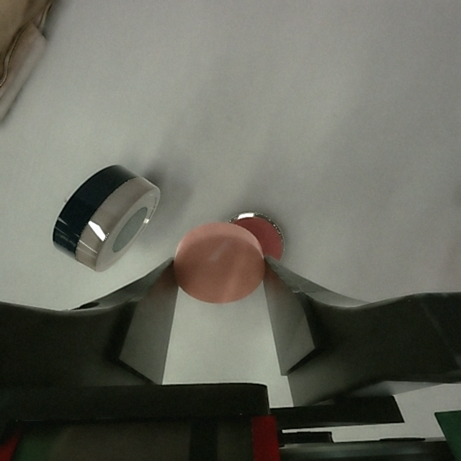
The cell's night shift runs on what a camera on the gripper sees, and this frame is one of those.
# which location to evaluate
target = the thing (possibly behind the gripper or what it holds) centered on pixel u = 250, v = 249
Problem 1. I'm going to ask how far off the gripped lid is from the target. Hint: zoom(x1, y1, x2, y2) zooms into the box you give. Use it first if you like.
zoom(160, 170, 340, 350)
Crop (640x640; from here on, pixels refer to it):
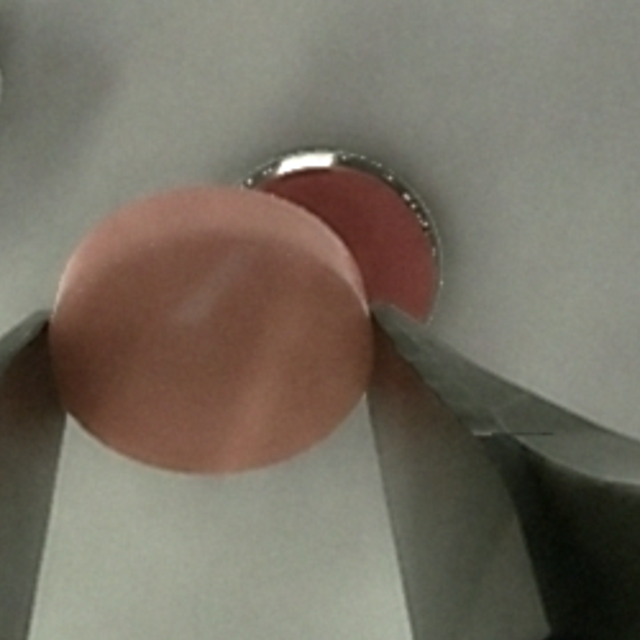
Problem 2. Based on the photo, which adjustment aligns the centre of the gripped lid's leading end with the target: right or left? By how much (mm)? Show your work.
Leading end at (212, 317), target at (322, 281)
Gap along the axis ≈ 26.1 mm
Pushed straight on, it lands at (216, 278)
Its miss has a component of 104.9 px left
Scale that way ≈ 4.67 px/mm
Offset = 104.9 / 4.67 = 22.5 mm
Answer: right, 22.5 mm
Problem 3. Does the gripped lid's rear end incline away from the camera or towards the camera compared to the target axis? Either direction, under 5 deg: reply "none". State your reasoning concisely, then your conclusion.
Leading end at (212, 317)
10 mm back along its center line: (211, 354)
If it were straight, that would be at (210, 335)
The difference has a component of 20.0 px away from the camera
At about 5.56 px/mm, that's 20.0 / 5.56 = 3.6 mm
Its rear end leans asin(3.6 / 10) = 21° that way, so its leading end points towards the camera
Answer: away
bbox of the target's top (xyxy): [209, 168, 435, 387]
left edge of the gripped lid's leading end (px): (61, 333)
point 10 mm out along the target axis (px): (327, 294)
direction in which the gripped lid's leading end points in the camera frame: [-0.03, -0.53, 0.85]
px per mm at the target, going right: 4.7
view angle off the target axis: 17 deg
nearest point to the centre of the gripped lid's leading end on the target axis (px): (336, 319)
